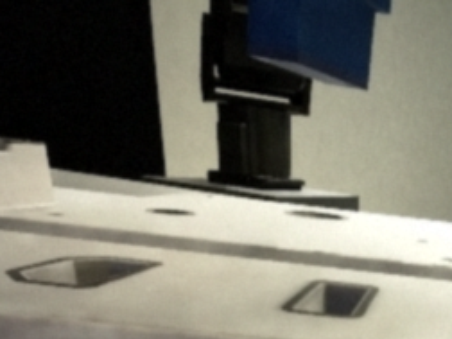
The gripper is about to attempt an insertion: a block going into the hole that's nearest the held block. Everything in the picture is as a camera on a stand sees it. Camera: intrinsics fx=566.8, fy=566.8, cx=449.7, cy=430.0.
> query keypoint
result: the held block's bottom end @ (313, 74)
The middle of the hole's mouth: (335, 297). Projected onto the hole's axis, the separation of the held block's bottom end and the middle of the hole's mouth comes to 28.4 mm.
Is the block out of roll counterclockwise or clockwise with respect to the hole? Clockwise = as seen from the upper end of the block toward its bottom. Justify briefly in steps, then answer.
Across its bottom, its midline runs from (290, 70) to (336, 78)
Matched to the hole, that would run from (287, 69) to (339, 79)
So it's rolled about 18° clockwise
Answer: Clockwise
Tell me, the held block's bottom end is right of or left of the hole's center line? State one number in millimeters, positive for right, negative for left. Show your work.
Bottom at (313, 74), hole at (335, 297)
Gap along the axis ≈ 28.4 mm
Pushed straight in, it lands at (311, 296)
Its miss has a component of 23.6 px left
Scale that way ≈ 6.83 px/mm
Offset = 23.6 / 6.83 = 3.5 mm
Answer: -3.5
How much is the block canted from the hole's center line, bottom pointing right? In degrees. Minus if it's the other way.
-4
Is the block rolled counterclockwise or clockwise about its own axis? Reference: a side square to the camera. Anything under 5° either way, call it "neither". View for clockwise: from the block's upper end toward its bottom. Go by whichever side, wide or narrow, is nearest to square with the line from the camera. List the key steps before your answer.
Across its bottom, its midline runs from (290, 70) to (336, 78)
Square to the camera, that would run from (286, 68) to (339, 80)
So it's rolled about 31° clockwise
Answer: Clockwise
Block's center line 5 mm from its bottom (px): (316, 28)
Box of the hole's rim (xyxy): [293, 282, 368, 314]
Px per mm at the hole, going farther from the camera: 1.5
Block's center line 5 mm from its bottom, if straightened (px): (313, 28)
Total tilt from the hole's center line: 4°
